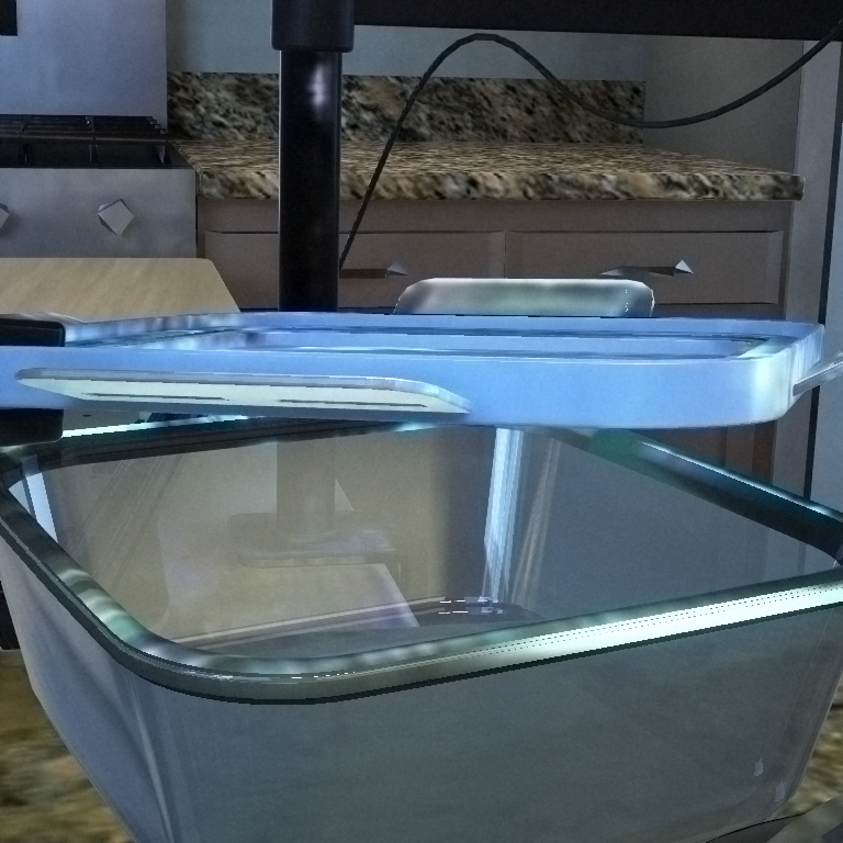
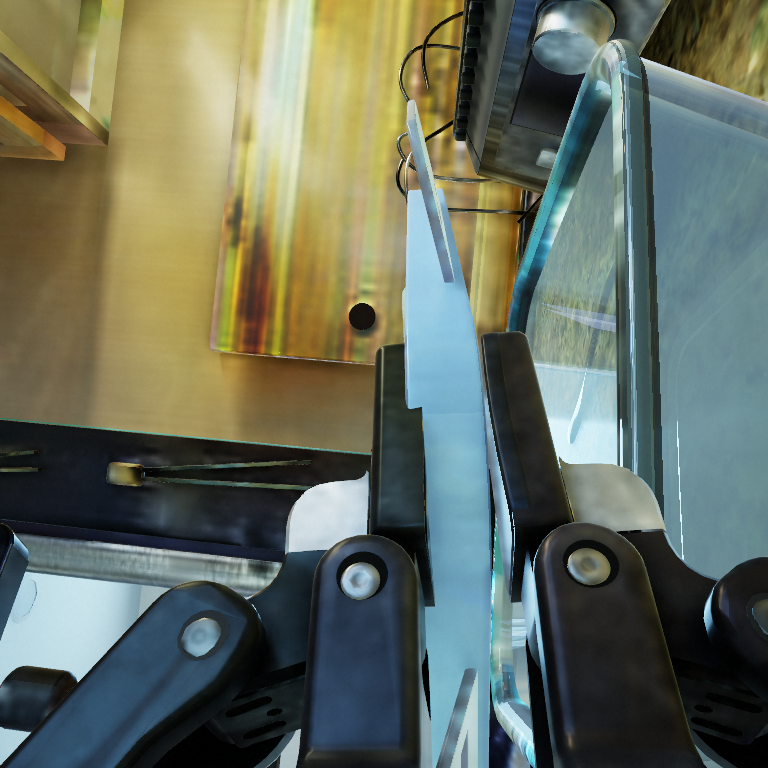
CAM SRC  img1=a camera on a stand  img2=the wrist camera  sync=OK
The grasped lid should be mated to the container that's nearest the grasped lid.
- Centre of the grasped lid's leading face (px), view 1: (416, 380)
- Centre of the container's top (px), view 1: (401, 491)
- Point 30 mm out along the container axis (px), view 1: (404, 354)
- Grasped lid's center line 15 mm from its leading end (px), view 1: (416, 313)
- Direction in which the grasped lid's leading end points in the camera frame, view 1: [0.00, 0.99, 0.11]
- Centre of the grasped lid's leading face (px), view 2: (458, 508)
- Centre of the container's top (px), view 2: (533, 438)
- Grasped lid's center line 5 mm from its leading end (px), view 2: (441, 509)
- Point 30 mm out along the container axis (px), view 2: (429, 428)
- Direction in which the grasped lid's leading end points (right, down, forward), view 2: [1.00, -0.04, -0.06]
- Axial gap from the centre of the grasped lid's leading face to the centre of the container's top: 19 mm
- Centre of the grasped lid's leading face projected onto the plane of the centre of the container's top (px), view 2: (522, 515)
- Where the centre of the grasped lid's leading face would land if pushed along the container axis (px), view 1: (414, 462)
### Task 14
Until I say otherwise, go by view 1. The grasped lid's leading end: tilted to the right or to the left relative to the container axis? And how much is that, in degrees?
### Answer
1° right
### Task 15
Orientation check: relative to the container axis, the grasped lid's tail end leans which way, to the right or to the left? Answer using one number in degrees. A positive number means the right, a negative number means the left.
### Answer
-1
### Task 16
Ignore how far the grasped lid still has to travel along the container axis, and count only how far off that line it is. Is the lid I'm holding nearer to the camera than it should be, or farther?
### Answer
It's farther than it should be.
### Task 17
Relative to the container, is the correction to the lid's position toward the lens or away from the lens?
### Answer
Toward the lens
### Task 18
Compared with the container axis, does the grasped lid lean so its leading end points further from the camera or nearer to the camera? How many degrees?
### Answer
7° nearer
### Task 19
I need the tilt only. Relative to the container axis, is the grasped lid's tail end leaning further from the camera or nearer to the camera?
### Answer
Further
